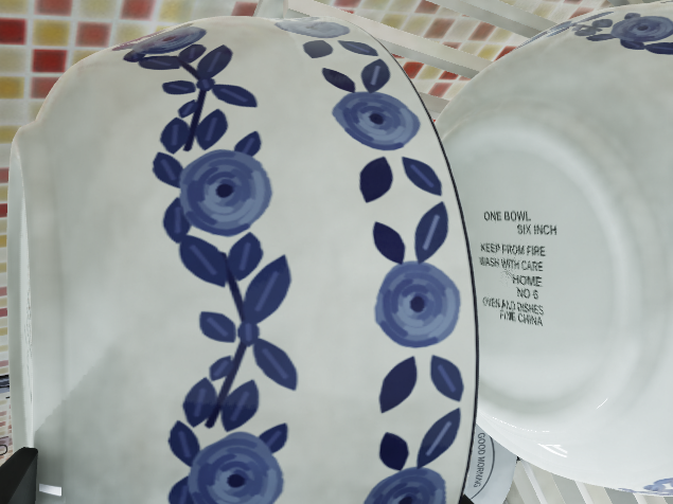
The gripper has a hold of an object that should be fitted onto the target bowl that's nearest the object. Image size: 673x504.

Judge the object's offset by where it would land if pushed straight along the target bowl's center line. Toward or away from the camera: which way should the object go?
Toward the camera
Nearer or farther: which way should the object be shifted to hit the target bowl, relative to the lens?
Nearer
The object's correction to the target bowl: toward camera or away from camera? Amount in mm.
Toward camera, 26 mm.
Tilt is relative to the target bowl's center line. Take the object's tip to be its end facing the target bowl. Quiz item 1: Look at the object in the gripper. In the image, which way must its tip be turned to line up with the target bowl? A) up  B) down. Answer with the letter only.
A
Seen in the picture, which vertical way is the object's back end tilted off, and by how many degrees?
Up, 6°
